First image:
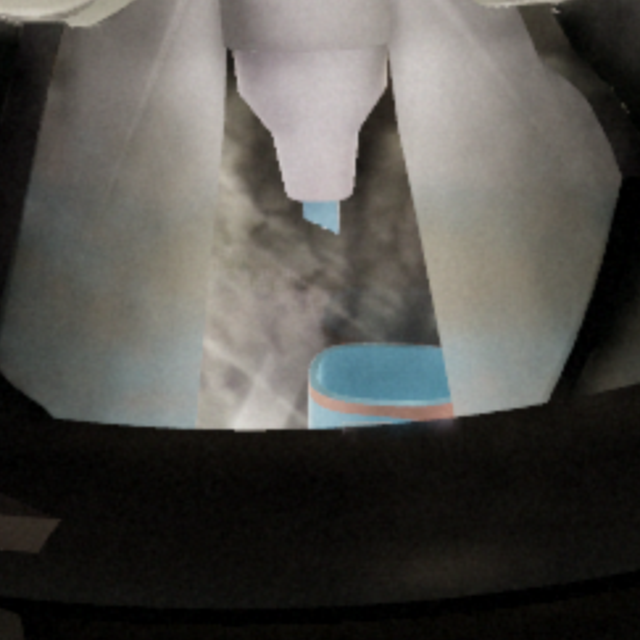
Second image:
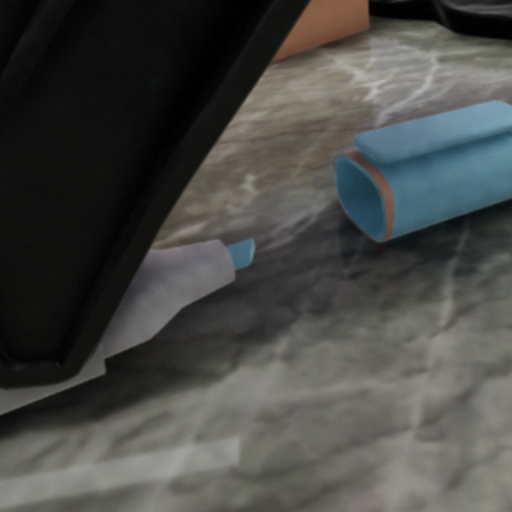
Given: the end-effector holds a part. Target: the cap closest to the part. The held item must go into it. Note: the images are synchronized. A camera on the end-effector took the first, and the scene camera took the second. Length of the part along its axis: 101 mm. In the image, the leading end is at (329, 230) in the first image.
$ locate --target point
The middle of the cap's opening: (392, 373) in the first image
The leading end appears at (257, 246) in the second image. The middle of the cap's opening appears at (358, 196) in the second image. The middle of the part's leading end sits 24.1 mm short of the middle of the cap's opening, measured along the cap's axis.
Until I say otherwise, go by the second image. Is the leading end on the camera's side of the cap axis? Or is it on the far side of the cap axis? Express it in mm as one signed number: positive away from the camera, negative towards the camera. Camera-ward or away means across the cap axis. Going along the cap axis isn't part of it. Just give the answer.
-8.4

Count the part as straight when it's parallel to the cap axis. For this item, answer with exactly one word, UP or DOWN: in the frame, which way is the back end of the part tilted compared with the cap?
DOWN

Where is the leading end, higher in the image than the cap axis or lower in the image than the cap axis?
lower

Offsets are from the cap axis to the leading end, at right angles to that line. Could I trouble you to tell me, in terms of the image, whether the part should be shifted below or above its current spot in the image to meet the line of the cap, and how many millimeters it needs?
Above, 3.4 mm

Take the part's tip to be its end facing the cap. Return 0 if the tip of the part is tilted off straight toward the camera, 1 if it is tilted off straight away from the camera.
1

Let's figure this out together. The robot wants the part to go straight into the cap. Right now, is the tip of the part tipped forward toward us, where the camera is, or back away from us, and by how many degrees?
Back away from us, 3 degrees.
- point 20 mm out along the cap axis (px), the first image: (397, 255)
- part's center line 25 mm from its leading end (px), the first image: (318, 55)
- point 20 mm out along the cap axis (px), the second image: (263, 224)
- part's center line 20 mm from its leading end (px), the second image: (138, 286)
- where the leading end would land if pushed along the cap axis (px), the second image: (379, 208)
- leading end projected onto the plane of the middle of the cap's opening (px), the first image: (327, 374)

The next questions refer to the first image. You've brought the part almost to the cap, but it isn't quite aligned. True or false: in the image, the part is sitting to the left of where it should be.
True
